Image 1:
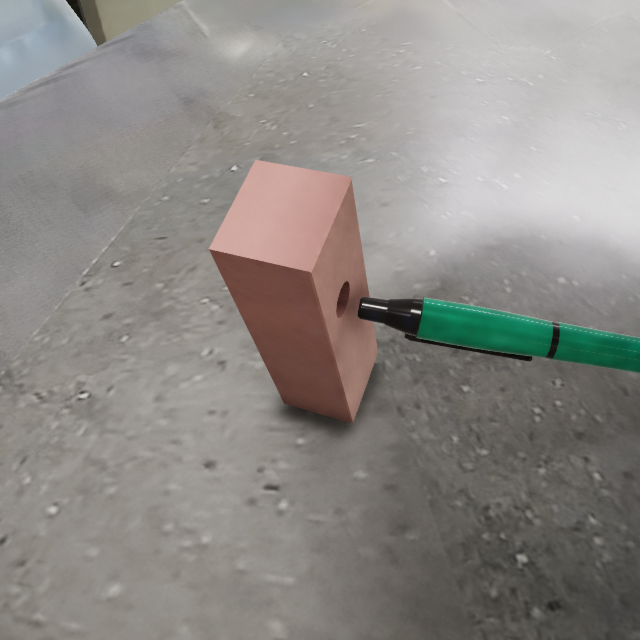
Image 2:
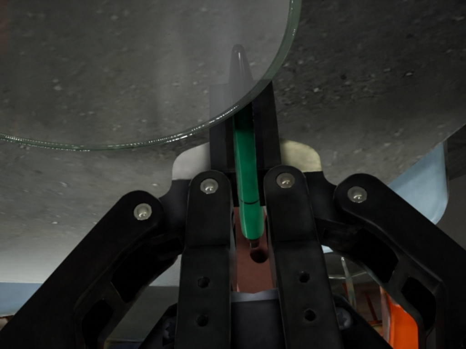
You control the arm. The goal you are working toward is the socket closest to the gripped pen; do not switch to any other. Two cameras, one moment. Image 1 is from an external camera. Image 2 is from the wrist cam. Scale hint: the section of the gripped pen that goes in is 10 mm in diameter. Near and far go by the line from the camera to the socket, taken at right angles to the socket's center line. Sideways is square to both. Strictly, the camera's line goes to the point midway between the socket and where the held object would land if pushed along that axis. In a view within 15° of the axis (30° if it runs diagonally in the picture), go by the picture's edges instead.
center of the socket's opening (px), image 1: [343, 299]
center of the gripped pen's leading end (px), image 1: [358, 307]
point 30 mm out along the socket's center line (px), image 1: [449, 324]
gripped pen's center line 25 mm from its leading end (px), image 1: [446, 322]
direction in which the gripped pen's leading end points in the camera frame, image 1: [-0.98, -0.17, 0.09]
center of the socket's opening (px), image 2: [259, 253]
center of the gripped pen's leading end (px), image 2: [253, 243]
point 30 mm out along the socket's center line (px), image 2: [269, 234]
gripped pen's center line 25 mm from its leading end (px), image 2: [252, 222]
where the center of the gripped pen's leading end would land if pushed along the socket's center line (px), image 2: [252, 245]
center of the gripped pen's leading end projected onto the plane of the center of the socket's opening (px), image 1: [347, 304]
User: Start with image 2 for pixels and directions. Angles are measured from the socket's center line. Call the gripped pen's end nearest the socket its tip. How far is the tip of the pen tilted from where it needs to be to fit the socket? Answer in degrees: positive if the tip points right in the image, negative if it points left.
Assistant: +12°
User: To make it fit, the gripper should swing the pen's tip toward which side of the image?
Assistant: Left
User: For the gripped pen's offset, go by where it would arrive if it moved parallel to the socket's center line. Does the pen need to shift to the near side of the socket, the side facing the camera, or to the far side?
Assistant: near
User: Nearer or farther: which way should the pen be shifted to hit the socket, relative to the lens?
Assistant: Nearer
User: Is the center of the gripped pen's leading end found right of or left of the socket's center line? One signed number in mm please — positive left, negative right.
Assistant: 5.3
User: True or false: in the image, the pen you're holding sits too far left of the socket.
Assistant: True
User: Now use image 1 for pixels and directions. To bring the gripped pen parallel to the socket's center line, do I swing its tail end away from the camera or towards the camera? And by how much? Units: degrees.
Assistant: 12° towards
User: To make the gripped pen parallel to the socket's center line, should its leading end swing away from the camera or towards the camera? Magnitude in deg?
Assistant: 12° away
